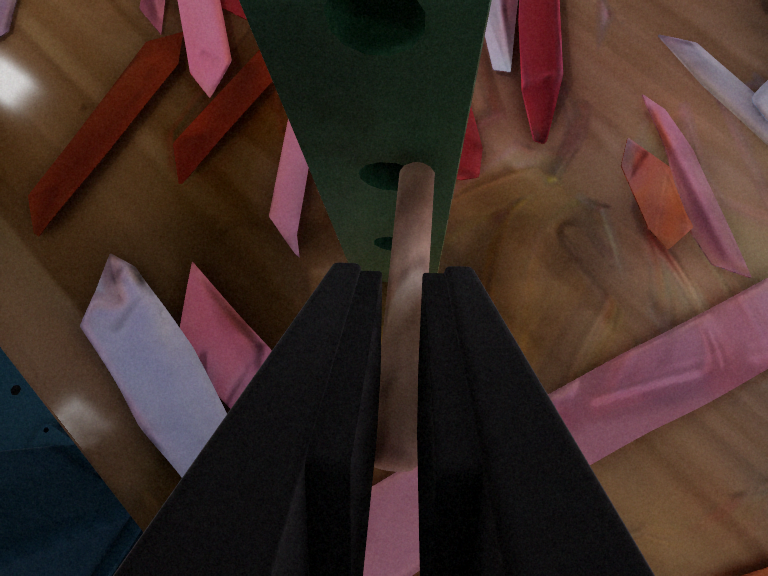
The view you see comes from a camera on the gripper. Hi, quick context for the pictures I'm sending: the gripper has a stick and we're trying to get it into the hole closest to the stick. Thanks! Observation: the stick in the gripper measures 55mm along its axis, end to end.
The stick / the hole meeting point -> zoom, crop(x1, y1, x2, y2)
crop(280, 20, 570, 310)
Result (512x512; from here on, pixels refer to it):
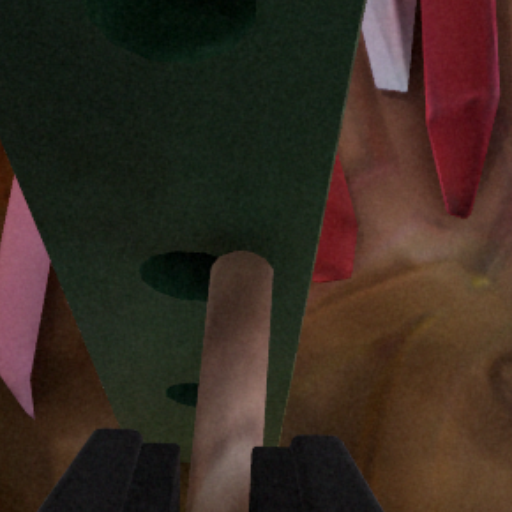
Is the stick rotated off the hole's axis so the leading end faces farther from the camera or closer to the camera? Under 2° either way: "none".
Farther
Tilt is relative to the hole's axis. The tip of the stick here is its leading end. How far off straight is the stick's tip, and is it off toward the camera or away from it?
15.5°, away from the camera
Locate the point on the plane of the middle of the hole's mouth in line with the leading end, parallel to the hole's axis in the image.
[244, 249]
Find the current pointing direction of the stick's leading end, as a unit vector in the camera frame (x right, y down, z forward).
[0.09, -0.87, 0.49]
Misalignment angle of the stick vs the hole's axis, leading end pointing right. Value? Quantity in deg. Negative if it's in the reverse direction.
-0.2
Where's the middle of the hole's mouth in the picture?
[192, 277]
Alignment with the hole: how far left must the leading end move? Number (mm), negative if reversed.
+5.5
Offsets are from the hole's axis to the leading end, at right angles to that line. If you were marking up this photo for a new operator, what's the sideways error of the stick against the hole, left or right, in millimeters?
Right, 5.5 mm
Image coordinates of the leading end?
[242, 268]
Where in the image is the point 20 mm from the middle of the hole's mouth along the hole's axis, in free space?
[174, 437]
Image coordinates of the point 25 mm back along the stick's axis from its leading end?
[226, 466]
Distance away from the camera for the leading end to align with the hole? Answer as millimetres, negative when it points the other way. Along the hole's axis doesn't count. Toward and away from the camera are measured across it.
+8.3
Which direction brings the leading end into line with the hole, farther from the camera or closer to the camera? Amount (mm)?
Farther, 8.3 mm
